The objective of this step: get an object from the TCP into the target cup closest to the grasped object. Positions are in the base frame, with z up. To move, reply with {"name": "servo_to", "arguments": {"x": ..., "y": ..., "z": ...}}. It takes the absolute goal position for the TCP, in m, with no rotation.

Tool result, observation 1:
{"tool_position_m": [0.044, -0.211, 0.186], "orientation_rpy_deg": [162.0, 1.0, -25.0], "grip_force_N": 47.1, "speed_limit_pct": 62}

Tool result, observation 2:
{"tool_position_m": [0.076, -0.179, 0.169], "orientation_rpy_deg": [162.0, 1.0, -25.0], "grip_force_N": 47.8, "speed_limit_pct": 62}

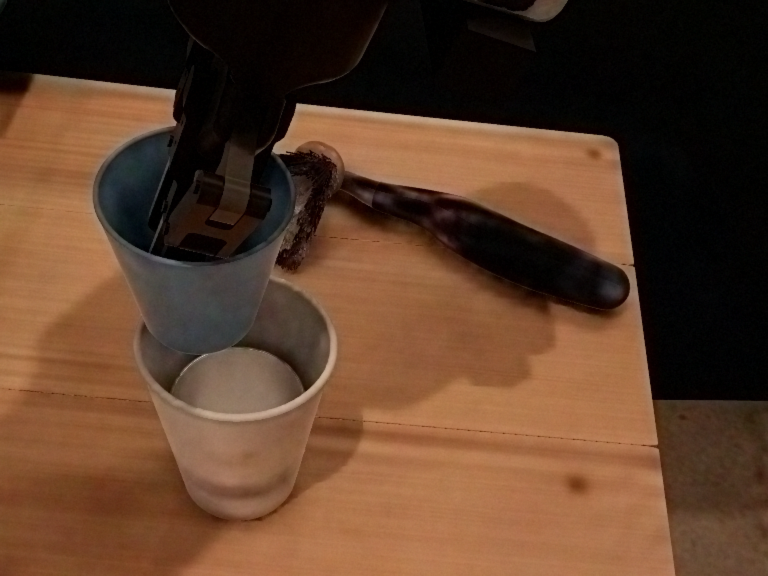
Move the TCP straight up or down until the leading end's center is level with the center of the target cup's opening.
{"name": "servo_to", "arguments": {"x": 0.076, "y": -0.179, "z": 0.162}}
